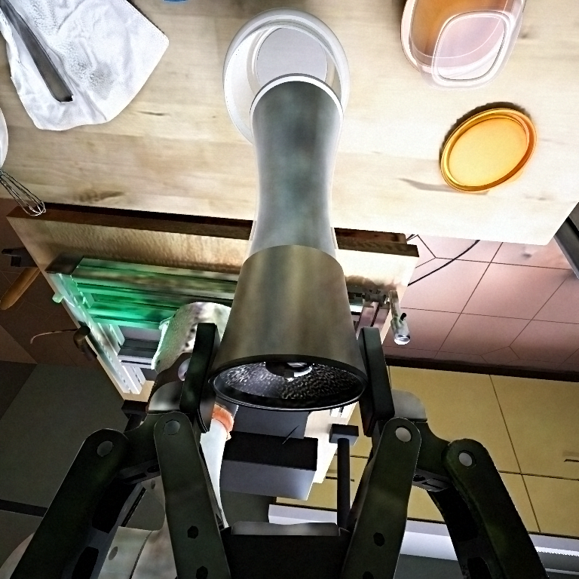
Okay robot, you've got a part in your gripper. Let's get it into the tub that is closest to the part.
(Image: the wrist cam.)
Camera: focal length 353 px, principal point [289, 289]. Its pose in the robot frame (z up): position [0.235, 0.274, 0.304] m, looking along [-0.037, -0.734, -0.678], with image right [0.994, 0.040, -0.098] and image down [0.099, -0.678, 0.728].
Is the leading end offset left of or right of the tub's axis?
right

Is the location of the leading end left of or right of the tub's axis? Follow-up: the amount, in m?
0.0130 m right

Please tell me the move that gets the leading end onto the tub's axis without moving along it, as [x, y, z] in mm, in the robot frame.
[-12.5, 3.9, 0.0]

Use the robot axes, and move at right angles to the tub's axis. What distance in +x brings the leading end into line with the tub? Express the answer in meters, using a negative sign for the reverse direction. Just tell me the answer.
-0.0125

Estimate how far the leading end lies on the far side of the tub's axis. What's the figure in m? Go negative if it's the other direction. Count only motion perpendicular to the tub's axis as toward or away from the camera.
0.0010

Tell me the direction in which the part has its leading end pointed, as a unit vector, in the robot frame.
[-0.08, 0.17, -0.98]

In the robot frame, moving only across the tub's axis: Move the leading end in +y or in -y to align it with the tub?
+y

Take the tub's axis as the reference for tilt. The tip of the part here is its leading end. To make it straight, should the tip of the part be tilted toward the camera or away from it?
The tip should be tilted 8° away from the camera.

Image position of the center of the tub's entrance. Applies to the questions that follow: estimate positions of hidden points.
[282, 98]

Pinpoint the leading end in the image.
[296, 121]

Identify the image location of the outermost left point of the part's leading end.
[250, 110]

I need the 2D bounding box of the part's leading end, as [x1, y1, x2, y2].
[249, 72, 343, 161]

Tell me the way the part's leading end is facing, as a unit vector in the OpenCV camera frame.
[0.03, -0.84, 0.55]

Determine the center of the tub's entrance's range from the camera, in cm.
28.6 cm

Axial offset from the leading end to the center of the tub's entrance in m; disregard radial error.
0.0281 m

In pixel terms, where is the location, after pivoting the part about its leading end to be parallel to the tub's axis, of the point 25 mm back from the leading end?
[292, 138]

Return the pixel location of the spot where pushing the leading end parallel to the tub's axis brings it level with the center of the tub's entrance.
[299, 106]
